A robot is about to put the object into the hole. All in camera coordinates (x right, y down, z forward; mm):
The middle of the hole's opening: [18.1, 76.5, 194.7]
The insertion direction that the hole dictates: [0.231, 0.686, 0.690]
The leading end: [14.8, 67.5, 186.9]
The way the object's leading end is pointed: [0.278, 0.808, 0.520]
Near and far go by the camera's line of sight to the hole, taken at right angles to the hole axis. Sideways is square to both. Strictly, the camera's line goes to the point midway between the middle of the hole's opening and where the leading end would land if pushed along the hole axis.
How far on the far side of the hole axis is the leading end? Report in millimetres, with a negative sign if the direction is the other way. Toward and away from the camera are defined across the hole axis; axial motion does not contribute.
1.0
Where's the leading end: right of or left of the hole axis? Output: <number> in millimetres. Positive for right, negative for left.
-0.2
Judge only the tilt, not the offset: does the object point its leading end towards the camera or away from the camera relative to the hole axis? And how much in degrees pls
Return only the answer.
12.3 degrees towards
